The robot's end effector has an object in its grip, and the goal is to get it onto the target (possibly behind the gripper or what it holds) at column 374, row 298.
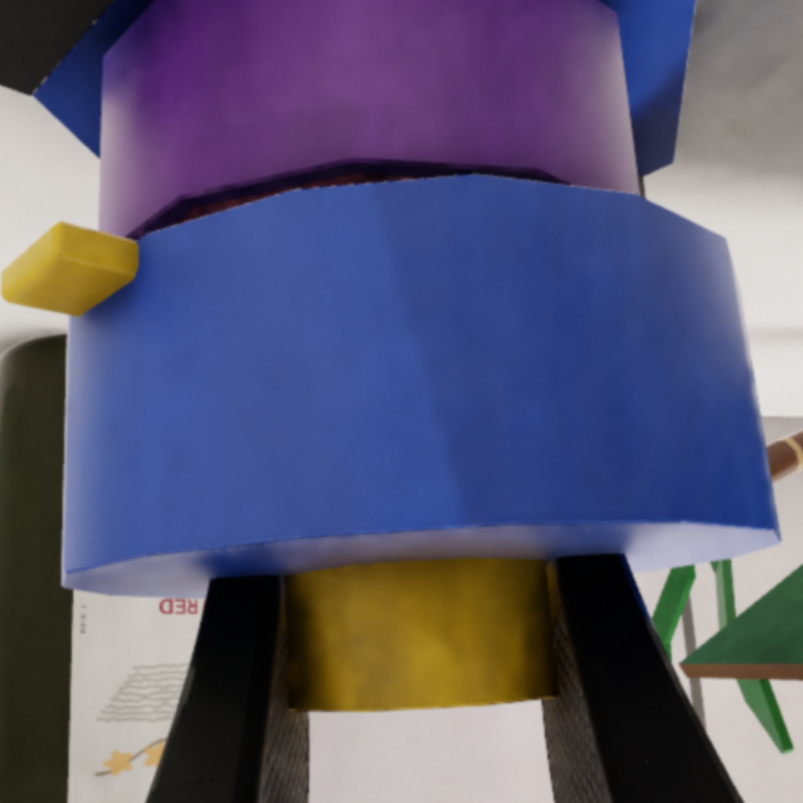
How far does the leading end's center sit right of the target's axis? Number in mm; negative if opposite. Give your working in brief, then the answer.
Leading end at [398, 333], target at [374, 298]
Gap along the axis ≈ 5.6 mm
Pushed straight on, it lands at [395, 286]
Its miss has a component of 21.7 px right
Scale that way ≈ 8.7 px/mm
Offset = 21.7 / 8.7 = 2.5 mm
Final answer: 2.5
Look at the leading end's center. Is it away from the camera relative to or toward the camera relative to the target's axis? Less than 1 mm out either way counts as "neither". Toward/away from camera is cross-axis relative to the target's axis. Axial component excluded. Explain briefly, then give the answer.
Leading end at [398, 333], target at [374, 298]
Gap along the axis ≈ 5.6 mm
Pushed straight on, it lands at [395, 286]
Its miss has a component of 10.3 px toward the camera
Scale that way ≈ 3.24 px/mm
Offset = 10.3 / 3.24 = 3.2 mm
Final answer: Toward
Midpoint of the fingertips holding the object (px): [416, 601]
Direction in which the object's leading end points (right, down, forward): [-0.05, -0.97, 0.24]
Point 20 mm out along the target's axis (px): [382, 466]
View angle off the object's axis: 71°
